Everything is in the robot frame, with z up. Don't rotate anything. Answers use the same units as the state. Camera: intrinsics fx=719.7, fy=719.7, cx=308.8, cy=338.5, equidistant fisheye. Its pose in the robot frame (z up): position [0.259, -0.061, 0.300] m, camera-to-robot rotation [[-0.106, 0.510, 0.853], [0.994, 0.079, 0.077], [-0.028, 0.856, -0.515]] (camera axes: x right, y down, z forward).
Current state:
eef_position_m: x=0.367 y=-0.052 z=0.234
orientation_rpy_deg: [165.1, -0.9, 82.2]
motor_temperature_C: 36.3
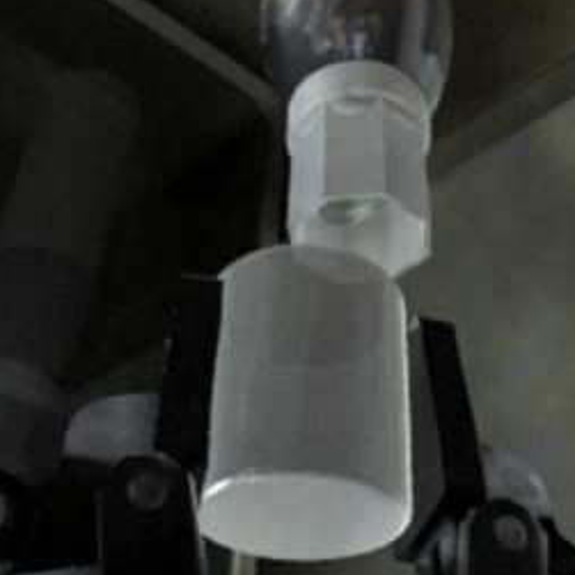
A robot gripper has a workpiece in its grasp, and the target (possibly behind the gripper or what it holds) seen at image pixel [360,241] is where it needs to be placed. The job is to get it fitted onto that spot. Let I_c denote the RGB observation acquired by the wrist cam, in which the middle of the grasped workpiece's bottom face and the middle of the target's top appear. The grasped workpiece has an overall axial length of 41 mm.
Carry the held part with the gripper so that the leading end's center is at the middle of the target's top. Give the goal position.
x=0.369 y=-0.041 z=0.214
